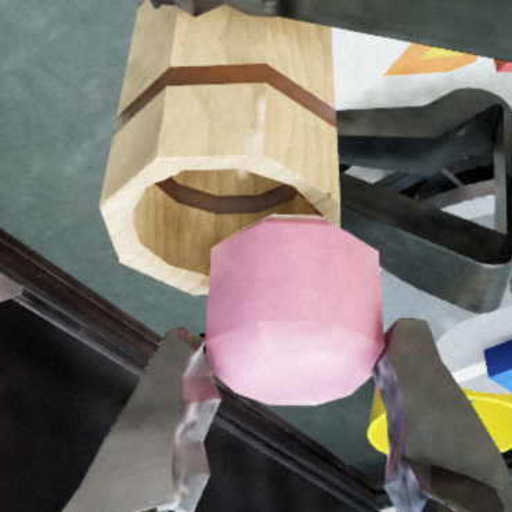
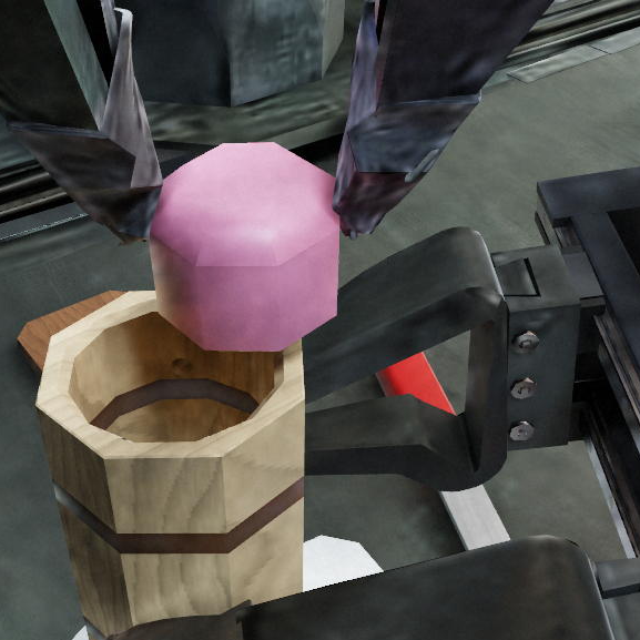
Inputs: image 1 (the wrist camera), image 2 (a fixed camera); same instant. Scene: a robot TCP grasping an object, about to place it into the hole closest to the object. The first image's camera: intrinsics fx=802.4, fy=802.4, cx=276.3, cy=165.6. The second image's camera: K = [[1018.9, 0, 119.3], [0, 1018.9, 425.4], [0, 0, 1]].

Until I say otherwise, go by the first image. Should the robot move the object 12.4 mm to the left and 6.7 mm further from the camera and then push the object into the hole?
No. Swing the object's tail end 5.9° nearer to the camera, pivoting on its leading end. Then make that move, and guide it straight in.
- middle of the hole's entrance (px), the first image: (223, 233)
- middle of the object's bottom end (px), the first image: (293, 242)
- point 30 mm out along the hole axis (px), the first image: (213, 388)
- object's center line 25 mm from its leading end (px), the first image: (293, 385)
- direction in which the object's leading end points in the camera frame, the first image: [0.02, -0.82, 0.58]
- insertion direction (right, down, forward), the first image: [0.01, -0.75, 0.66]
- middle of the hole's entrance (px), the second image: (169, 366)
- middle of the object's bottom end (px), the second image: (250, 311)
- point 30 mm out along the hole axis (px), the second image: (153, 201)
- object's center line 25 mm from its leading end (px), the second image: (243, 179)
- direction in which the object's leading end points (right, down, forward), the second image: [0.13, 0.66, 0.74]
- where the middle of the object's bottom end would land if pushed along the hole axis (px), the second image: (250, 343)
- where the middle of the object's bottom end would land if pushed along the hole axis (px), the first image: (293, 213)
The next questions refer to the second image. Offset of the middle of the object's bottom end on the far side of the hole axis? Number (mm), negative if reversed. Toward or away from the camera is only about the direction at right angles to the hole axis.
4.6
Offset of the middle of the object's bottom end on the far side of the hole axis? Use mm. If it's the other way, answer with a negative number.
4.6
